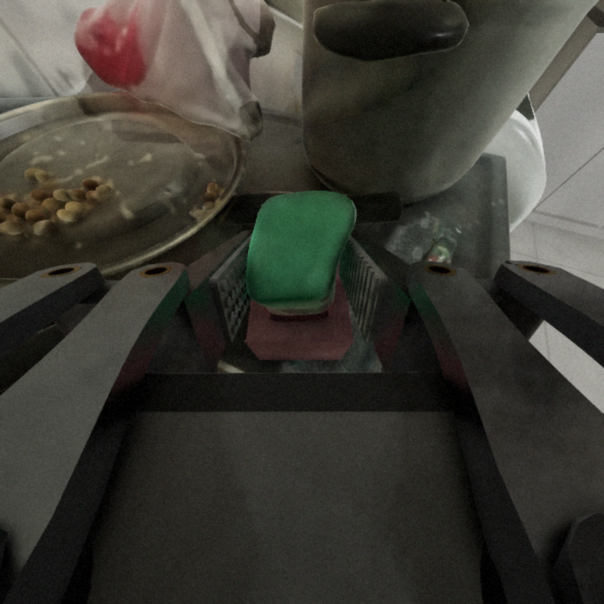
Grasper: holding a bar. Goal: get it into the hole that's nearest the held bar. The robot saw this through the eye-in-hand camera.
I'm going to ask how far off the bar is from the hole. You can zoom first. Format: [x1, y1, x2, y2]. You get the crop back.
[150, 150, 420, 420]
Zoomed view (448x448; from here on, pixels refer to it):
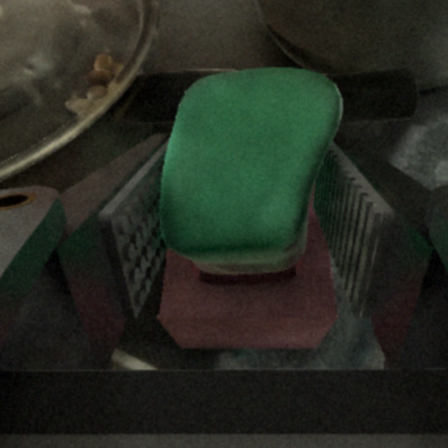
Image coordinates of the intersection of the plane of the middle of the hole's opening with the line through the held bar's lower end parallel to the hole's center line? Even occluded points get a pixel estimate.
[249, 234]
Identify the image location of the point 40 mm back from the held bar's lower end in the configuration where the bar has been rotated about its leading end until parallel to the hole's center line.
[247, 104]
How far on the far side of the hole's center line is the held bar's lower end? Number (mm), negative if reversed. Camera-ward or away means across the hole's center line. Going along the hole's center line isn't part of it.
-4.2
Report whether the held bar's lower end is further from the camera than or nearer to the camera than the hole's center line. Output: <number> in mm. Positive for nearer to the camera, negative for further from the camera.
4.2
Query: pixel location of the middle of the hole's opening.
[248, 225]
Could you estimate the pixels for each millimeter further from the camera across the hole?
2.1
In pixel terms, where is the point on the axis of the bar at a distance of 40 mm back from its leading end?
[247, 165]
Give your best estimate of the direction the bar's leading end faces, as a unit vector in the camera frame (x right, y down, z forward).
[0.00, 0.09, 1.00]
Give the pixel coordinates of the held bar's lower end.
[248, 205]
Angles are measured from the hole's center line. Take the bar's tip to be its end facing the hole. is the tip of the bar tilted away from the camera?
yes
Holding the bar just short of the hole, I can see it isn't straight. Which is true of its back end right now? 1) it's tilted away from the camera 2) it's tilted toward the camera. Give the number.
2
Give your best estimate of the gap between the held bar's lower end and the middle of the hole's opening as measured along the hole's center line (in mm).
18.6 mm
